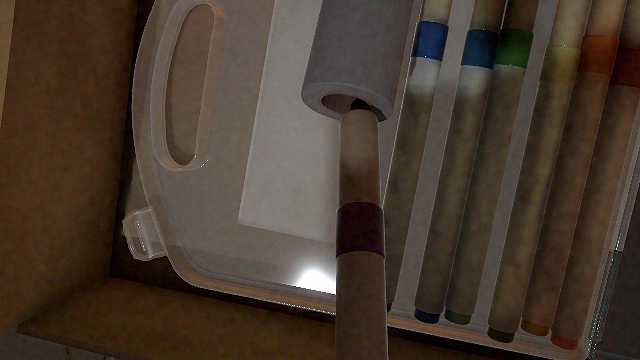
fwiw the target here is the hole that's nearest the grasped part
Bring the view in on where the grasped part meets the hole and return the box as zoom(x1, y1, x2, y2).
zoom(210, 50, 450, 290)
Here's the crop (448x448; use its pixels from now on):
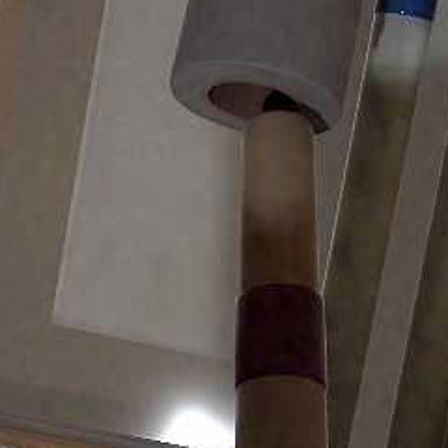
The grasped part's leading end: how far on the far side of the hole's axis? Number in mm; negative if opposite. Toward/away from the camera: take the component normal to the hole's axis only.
-2.5
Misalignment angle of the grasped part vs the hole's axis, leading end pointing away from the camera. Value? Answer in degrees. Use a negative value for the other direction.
16
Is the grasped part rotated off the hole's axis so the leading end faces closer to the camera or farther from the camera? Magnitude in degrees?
Farther, 16 deg
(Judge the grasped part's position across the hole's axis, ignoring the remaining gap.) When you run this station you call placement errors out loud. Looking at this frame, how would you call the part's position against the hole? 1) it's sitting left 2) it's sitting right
2
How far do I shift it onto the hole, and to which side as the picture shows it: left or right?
3.9 mm to the left
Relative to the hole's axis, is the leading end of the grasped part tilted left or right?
Left
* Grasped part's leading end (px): (277, 128)
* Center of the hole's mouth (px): (254, 103)
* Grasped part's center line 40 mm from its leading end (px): (280, 408)
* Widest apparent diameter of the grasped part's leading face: 72 px
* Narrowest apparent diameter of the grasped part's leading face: 43 px
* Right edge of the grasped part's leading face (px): (313, 131)
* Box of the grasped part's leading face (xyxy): [241, 106, 313, 149]
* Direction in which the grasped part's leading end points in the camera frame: [0.03, -0.87, 0.50]
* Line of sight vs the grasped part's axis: 54 deg
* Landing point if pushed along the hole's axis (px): (283, 102)
